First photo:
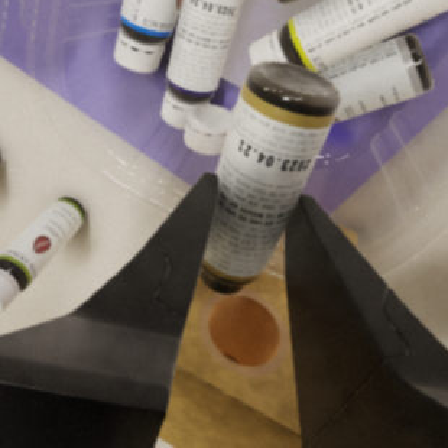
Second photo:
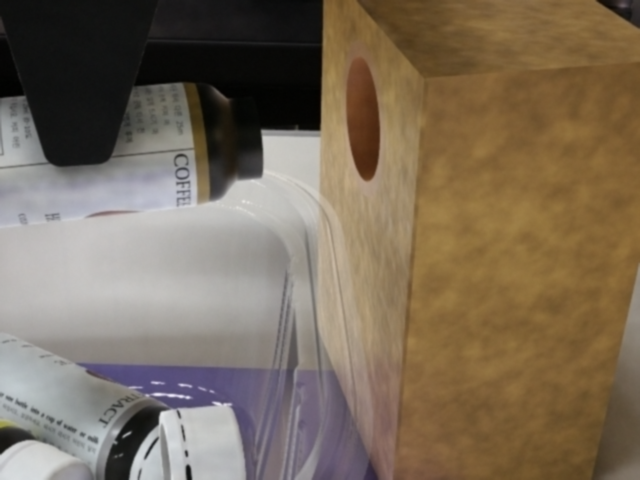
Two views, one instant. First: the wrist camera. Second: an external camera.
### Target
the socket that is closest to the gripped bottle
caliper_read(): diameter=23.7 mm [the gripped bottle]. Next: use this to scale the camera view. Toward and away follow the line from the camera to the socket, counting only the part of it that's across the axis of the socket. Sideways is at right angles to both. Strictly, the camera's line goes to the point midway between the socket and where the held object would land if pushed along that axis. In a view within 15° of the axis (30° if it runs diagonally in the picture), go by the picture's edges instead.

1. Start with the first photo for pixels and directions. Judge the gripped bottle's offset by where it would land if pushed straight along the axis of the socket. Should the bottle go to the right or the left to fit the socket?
It should go to the right.
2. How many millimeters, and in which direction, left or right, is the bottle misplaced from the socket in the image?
13.5 mm, left
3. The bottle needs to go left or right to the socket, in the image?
Right
